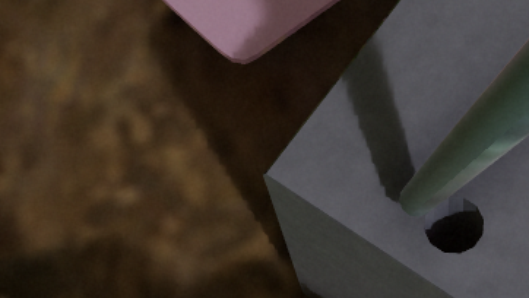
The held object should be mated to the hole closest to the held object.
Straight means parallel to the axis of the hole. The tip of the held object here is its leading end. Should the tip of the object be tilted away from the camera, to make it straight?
No
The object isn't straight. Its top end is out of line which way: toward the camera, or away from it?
toward
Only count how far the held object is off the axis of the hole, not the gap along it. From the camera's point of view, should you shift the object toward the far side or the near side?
The near side
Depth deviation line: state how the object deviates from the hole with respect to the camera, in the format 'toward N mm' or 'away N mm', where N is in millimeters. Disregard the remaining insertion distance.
away 1.6 mm
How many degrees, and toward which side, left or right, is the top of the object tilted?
17 degrees, right
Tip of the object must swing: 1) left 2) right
2
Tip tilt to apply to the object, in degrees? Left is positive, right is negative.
-17°
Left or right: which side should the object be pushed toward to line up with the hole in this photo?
right
